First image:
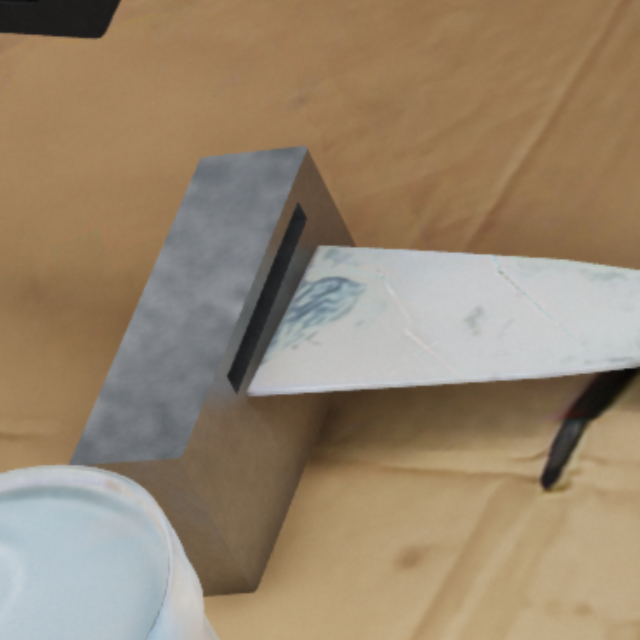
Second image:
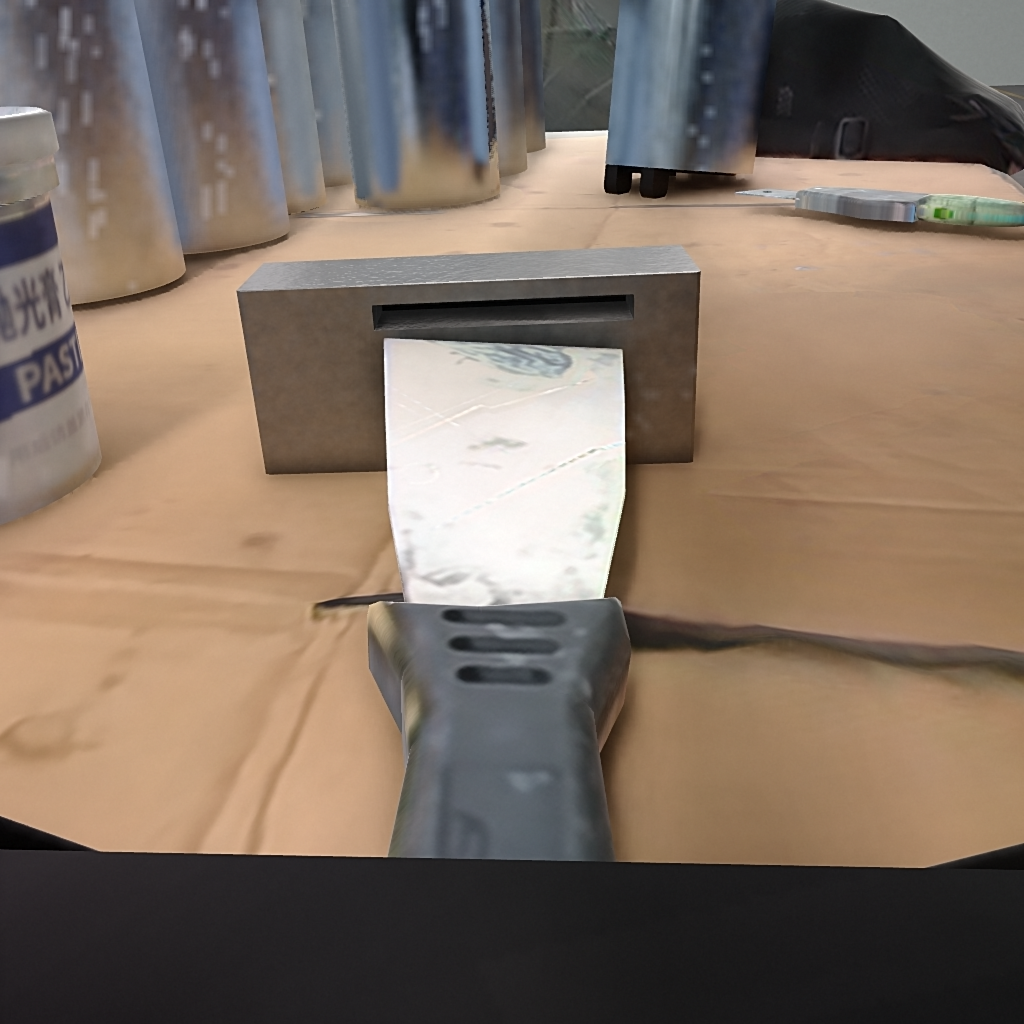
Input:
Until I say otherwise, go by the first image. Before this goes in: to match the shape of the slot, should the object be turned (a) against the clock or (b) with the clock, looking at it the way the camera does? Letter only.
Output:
a
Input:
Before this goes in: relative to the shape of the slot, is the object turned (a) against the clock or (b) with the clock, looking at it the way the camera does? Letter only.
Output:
b
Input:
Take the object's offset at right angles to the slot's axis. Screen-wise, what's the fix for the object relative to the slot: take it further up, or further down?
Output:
Take it further up on the screen.
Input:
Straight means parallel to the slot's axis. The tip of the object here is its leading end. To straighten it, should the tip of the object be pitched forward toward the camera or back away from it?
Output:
The tip should be pitched back away from the camera.
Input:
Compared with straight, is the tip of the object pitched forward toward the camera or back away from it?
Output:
The tip is pitched forward toward the camera.
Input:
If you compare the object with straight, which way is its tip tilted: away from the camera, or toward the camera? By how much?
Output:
Toward the camera, 4 degrees
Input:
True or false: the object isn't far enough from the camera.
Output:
False
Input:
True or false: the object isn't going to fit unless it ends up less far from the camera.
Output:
True
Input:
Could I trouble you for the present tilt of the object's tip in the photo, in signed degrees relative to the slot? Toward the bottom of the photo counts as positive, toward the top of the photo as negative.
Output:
-5°
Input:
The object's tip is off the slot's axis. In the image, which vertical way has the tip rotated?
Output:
Up
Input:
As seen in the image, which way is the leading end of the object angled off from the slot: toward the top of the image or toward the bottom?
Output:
top
